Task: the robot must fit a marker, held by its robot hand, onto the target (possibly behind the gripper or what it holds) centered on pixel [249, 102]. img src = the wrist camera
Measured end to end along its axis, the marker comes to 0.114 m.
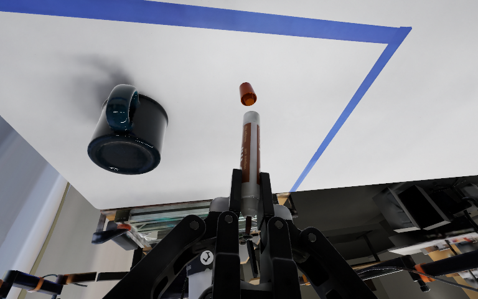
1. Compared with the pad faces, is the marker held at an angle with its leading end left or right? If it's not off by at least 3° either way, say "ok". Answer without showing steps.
ok
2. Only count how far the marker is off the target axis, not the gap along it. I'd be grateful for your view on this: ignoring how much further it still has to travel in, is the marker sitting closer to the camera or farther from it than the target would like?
farther
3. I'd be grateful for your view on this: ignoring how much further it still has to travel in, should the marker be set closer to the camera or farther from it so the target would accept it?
closer
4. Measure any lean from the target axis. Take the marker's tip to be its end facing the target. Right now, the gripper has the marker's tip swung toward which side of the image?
Right
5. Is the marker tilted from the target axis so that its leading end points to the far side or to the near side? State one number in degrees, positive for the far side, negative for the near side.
+4
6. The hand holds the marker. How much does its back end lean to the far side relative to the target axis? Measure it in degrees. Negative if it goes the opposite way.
-4
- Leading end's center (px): (251, 117)
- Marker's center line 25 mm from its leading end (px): (251, 134)
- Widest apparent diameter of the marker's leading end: 17 px
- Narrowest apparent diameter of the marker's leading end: 13 px
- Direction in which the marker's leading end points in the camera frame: [0.06, -0.77, 0.64]
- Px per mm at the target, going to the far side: 0.7
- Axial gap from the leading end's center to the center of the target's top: 20 mm
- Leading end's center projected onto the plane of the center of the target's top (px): (248, 105)
